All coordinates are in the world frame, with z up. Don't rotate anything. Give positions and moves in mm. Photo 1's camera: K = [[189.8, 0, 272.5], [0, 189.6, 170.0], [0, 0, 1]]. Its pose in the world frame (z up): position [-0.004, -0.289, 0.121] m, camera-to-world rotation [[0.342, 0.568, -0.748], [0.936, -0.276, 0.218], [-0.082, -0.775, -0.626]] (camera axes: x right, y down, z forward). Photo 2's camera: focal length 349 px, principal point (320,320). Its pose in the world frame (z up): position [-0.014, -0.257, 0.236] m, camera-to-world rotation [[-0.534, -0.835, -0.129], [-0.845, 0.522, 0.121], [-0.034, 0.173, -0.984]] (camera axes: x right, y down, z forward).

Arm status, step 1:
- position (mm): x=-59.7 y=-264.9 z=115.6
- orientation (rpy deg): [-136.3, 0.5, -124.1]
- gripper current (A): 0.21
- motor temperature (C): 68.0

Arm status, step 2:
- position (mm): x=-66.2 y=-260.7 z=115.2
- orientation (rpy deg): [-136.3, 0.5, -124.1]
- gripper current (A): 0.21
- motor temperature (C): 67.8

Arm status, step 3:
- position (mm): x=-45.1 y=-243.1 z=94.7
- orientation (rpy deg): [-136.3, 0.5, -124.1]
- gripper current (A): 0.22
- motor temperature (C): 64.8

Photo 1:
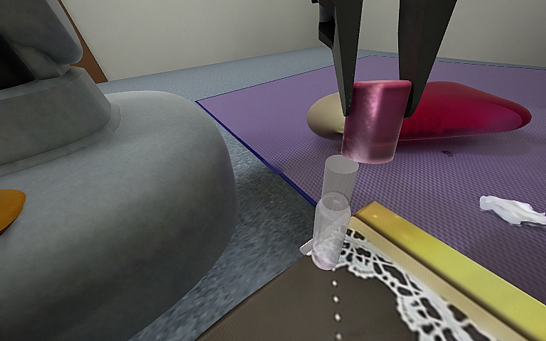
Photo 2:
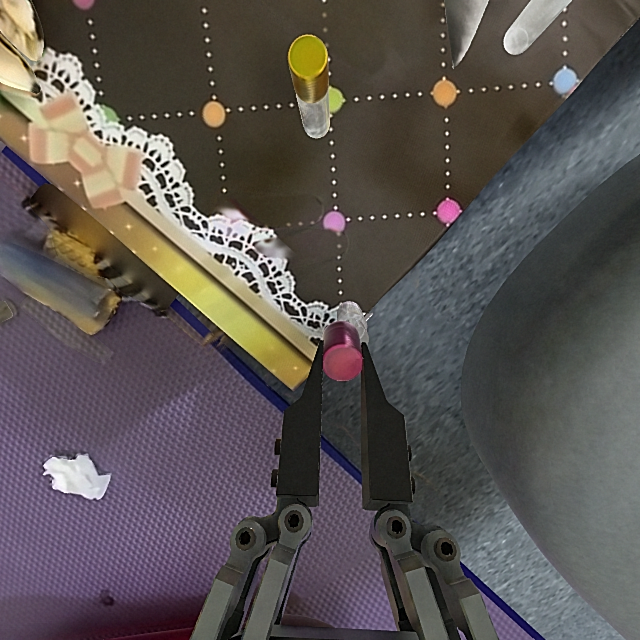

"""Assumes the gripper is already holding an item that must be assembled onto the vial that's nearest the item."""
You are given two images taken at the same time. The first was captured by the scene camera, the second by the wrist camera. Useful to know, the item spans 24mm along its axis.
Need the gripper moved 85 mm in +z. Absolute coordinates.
x=-45.1 y=-243.1 z=179.7

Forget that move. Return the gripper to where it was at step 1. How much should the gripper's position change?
x=-14.6 y=-21.8 z=20.9

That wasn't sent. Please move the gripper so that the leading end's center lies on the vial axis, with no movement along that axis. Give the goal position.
x=-50.6 y=-248.1 z=94.7
